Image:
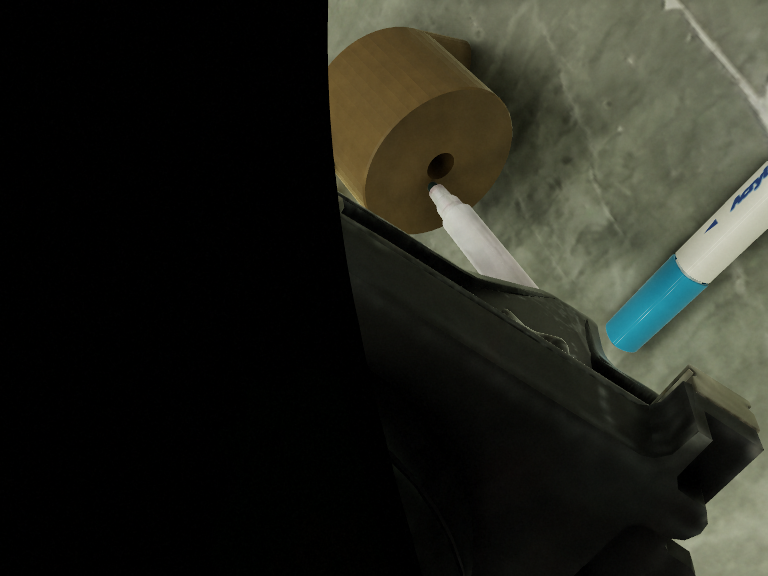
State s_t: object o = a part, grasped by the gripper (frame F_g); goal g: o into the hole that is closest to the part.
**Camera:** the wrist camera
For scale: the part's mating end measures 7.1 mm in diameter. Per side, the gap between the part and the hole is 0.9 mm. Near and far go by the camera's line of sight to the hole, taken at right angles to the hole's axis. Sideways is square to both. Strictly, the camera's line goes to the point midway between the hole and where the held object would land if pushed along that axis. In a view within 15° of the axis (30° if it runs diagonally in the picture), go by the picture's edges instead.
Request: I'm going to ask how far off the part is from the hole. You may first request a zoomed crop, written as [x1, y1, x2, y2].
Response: [380, 130, 500, 250]
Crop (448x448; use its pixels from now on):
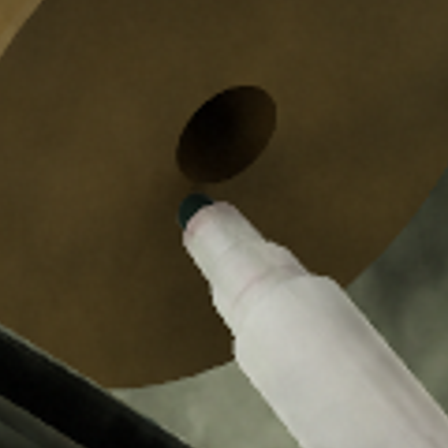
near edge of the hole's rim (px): (200, 106)
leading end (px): (189, 201)
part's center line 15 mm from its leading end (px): (283, 319)
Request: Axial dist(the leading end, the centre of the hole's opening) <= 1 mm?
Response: yes
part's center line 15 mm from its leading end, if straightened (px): (293, 317)
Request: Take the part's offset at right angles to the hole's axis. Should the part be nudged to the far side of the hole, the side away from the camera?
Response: No
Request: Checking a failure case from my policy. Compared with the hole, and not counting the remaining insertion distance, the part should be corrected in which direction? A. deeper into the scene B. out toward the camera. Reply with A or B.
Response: B
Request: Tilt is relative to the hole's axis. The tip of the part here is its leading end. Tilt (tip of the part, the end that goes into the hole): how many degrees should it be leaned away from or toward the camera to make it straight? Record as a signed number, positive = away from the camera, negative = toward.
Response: -2°
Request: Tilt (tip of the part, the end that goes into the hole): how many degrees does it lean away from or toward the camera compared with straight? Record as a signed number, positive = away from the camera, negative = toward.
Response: 2°
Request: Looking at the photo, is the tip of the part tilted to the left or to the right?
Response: To the right.
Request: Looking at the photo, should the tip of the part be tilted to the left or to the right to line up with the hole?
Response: To the left.
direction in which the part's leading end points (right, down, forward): [-0.43, -0.65, 0.62]
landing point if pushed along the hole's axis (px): (185, 197)
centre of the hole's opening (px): (226, 135)
